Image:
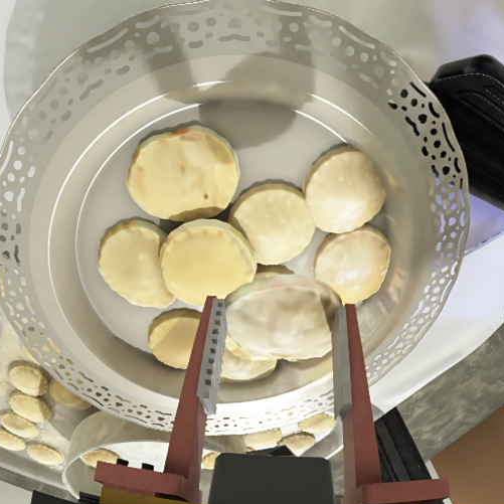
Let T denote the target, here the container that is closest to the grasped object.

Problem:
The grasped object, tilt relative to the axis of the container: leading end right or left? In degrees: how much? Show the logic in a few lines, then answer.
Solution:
Leading end at (286, 321)
10 mm back along its center line: (286, 341)
If it were straight, that would be at (291, 337)
The difference has a component of 6.2 px left
At about 2.46 px/mm, that's 6.2 / 2.46 = 2.5 mm
Its tail end leans asin(2.5 / 10) = 14° that way, so its leading end points right
=> 14° right

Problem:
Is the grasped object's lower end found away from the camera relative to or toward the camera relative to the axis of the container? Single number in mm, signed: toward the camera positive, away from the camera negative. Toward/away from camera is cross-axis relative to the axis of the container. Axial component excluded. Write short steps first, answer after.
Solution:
Leading end at (286, 321), container at (236, 282)
Gap along the axis ≈ 53.5 mm
Pushed straight in, it lands at (266, 257)
Its miss has a component of 17.7 px toward the camera
Scale that way ≈ 1.52 px/mm
Offset = 17.7 / 1.52 = 11.6 mm
=> 11.6

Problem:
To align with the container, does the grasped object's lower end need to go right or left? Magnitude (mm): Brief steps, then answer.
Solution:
Leading end at (286, 321), container at (236, 282)
Gap along the axis ≈ 53.5 mm
Pushed straight in, it lands at (266, 257)
Its miss has a component of 34.7 px right
Scale that way ≈ 1.82 px/mm
Offset = 34.7 / 1.82 = 19.1 mm
=> 19.1 mm left

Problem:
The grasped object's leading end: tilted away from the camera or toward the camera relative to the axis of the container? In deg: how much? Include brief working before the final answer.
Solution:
If it were straight, the grasped object would be seen about 43° from end-on
It's seen about 53° from end-on
Its tail end leans 53 - 43 = 10° away from the camera, so its leading end points toward the camera
=> 10° toward
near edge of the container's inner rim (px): (188, 86)
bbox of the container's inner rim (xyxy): [48, 81, 411, 400]
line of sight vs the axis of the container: 35°
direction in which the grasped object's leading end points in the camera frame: [0.00, -0.75, 0.66]
